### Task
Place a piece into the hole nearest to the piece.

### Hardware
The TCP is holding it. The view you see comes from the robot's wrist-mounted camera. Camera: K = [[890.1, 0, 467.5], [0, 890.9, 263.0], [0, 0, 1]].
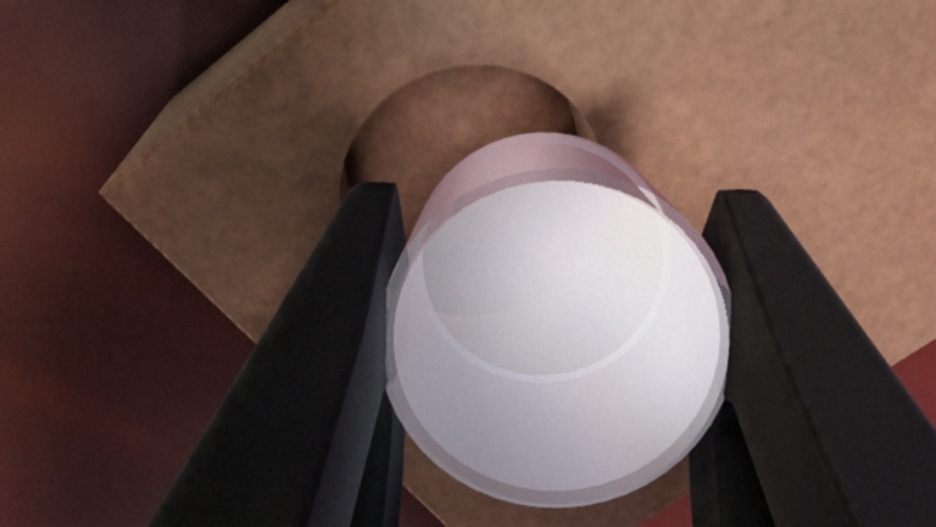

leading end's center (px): [542, 262]
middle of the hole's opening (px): [474, 197]
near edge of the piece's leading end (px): [501, 138]
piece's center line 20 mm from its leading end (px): [552, 328]
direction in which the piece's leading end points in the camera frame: [0.04, -0.24, 0.97]
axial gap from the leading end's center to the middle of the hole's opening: 12 mm
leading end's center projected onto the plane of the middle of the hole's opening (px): [523, 216]
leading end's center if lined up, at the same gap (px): [487, 243]
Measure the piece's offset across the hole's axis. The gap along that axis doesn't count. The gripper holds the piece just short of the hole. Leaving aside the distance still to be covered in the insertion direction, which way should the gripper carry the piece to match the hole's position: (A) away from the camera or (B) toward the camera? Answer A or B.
B
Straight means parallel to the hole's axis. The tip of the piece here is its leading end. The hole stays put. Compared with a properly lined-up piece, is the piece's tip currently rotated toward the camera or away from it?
The tip is rotated 13° away from the camera.
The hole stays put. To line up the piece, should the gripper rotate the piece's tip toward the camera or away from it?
Rotate the tip 13° toward the camera.
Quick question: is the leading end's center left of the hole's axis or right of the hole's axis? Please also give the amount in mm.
right, 4 mm
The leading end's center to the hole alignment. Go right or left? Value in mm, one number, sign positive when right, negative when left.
-4
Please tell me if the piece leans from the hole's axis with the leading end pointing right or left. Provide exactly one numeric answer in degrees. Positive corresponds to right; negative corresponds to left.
4
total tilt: 14°
